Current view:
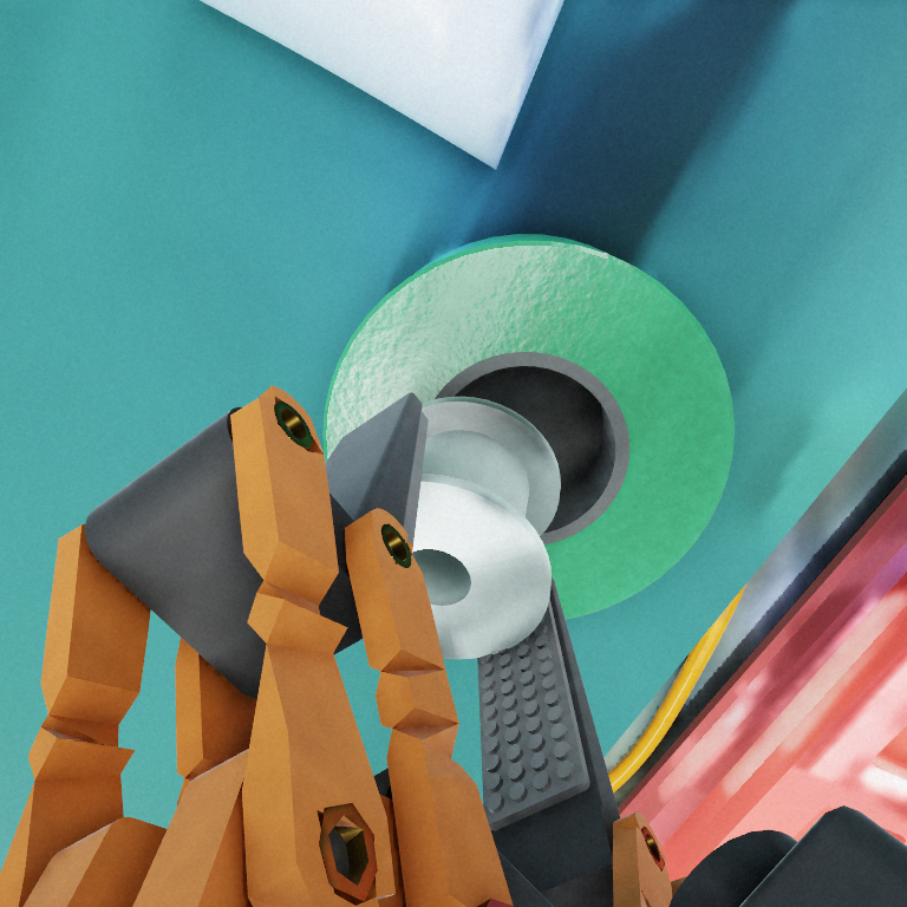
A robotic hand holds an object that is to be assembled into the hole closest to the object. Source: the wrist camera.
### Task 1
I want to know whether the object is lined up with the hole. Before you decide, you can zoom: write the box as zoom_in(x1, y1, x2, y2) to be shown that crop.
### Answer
zoom_in(110, 130, 650, 670)
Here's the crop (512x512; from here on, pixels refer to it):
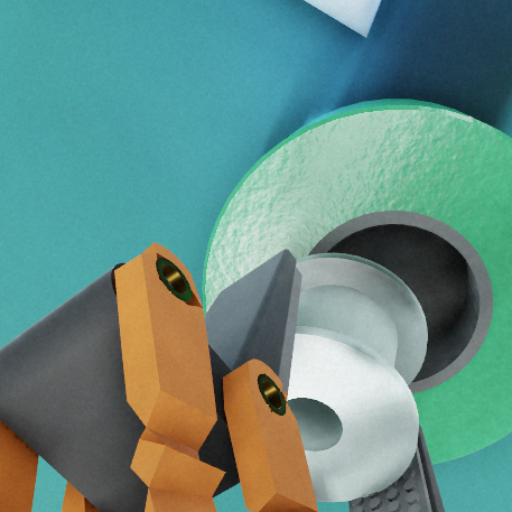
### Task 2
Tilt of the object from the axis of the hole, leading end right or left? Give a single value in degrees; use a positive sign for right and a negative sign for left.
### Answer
7
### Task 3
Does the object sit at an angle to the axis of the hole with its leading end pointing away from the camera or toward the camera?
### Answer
toward
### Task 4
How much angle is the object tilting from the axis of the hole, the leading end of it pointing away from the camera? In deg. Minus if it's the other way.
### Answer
-9
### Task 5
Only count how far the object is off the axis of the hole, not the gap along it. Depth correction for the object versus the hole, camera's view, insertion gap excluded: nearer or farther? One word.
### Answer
nearer
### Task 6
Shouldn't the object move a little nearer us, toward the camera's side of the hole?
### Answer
Yes
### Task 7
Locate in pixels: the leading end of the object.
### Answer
(339, 332)
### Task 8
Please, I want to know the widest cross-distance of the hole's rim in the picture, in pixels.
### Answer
174 px
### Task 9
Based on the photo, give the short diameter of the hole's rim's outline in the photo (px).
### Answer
160 px
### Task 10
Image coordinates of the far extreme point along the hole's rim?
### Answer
(387, 384)
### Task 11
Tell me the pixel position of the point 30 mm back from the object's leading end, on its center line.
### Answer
(317, 398)
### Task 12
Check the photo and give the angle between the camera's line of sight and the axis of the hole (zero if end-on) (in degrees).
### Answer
22°
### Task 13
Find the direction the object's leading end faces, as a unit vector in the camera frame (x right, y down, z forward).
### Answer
[0.20, -0.50, 0.84]
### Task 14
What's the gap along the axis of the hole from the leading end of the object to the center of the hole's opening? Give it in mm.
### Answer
10 mm
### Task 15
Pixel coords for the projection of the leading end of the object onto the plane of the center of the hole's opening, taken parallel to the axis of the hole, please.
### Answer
(341, 318)
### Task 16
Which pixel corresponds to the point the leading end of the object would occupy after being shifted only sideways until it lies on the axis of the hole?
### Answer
(392, 321)
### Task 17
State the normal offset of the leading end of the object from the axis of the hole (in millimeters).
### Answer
15 mm
